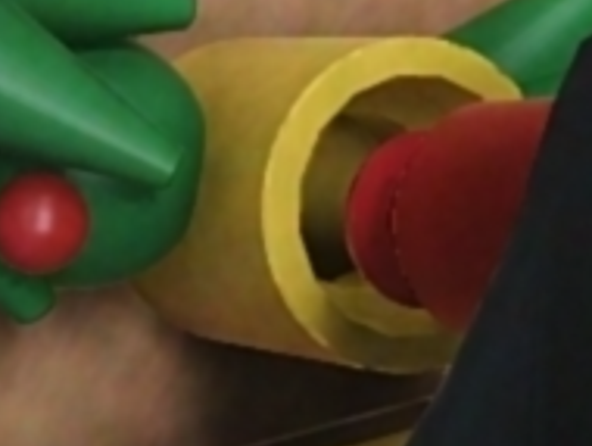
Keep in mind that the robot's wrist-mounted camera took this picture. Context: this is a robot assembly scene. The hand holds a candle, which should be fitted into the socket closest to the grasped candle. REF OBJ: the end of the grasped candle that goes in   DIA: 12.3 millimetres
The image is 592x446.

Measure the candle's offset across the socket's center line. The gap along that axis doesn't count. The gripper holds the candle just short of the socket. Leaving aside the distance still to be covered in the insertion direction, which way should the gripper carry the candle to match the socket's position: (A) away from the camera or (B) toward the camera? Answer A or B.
A

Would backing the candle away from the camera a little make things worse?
No

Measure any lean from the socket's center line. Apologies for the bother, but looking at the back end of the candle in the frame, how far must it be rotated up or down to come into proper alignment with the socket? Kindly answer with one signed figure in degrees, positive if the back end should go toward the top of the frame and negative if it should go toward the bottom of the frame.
-2.6°

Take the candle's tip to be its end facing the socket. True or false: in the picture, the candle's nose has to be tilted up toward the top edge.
True

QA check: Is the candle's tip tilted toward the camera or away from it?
The tip is tilted 3.4° toward the camera.

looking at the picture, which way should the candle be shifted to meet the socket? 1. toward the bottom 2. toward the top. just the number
2

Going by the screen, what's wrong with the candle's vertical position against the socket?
It's low

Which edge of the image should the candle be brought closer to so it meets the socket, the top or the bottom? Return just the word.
top
